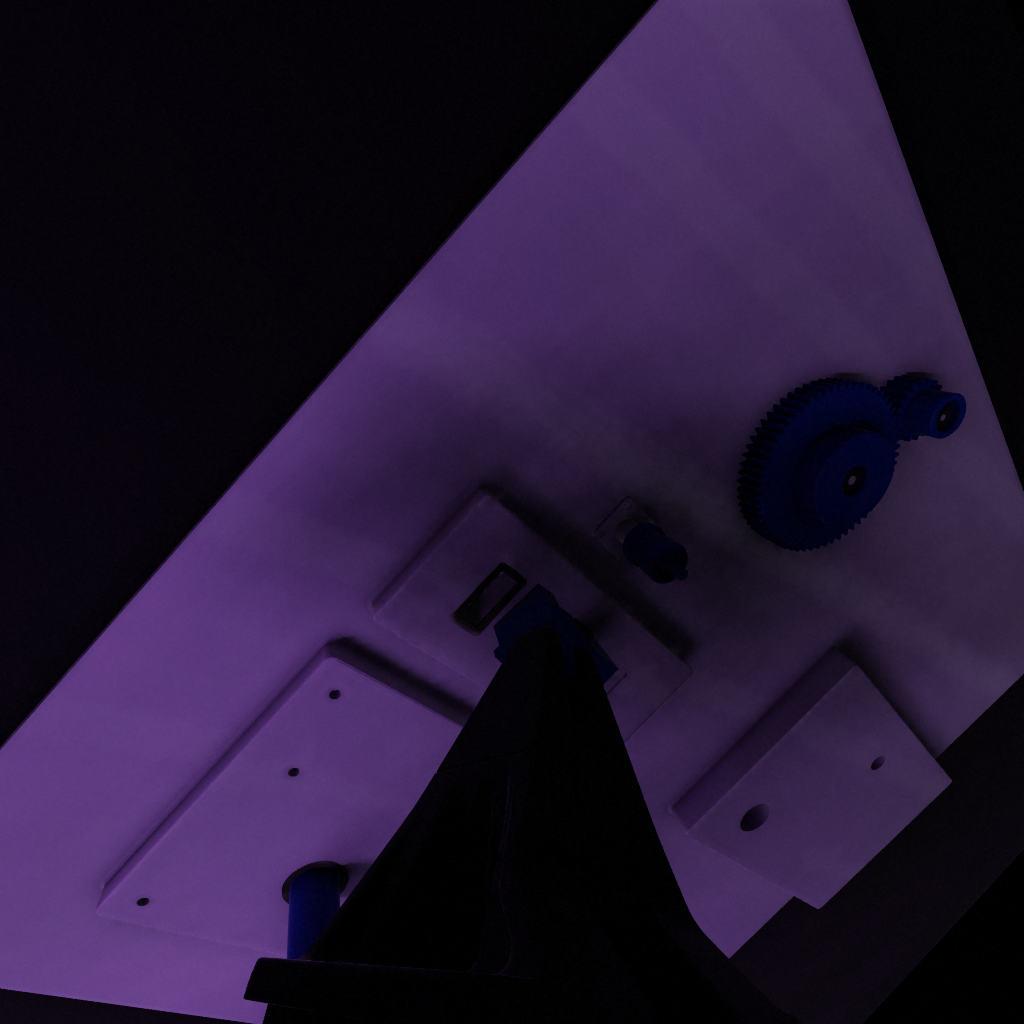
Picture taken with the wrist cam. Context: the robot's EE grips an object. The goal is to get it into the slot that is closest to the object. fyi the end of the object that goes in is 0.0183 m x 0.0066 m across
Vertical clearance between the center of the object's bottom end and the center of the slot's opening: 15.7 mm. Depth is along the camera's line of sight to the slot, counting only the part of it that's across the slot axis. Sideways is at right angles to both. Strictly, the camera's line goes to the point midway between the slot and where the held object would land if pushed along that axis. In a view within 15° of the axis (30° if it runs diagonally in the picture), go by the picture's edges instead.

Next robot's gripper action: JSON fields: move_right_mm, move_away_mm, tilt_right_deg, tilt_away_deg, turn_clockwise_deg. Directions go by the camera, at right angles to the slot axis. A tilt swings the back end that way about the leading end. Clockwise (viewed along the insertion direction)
{"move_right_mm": -7.1, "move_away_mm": 2.0, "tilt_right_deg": 6, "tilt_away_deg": -5, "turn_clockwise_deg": 2}
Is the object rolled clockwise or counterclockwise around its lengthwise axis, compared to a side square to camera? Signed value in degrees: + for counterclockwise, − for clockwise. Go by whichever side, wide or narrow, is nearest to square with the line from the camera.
27
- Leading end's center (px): [523, 610]
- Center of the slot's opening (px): [489, 599]
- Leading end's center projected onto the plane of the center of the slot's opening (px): [506, 583]
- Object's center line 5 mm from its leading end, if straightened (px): [529, 619]
